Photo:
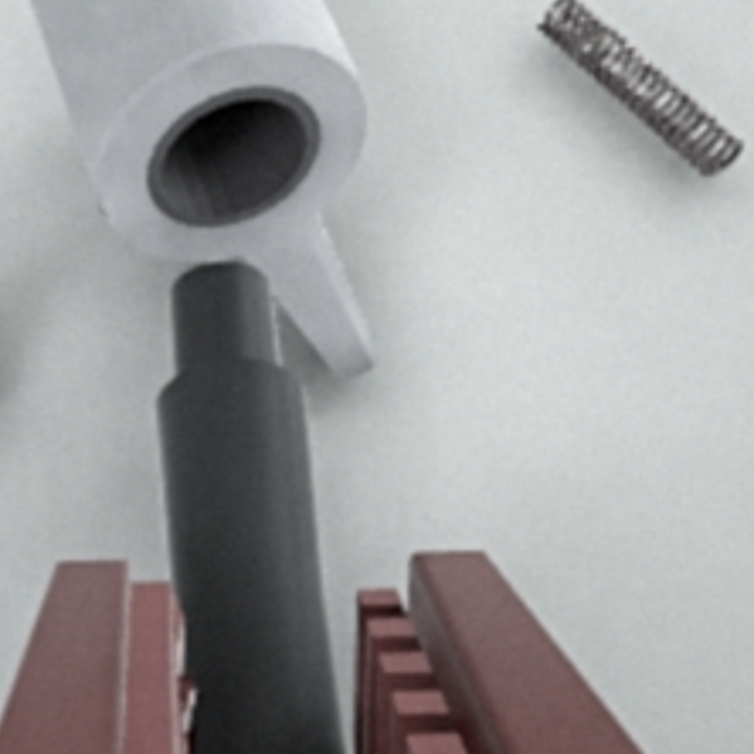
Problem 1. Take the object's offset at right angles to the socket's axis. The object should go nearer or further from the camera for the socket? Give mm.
Nearer, 2 mm.
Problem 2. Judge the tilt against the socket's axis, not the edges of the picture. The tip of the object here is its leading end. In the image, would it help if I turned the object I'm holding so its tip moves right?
No
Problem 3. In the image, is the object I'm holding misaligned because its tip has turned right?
Yes
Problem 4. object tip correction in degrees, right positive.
-12
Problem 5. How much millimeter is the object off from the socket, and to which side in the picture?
4 mm to the left
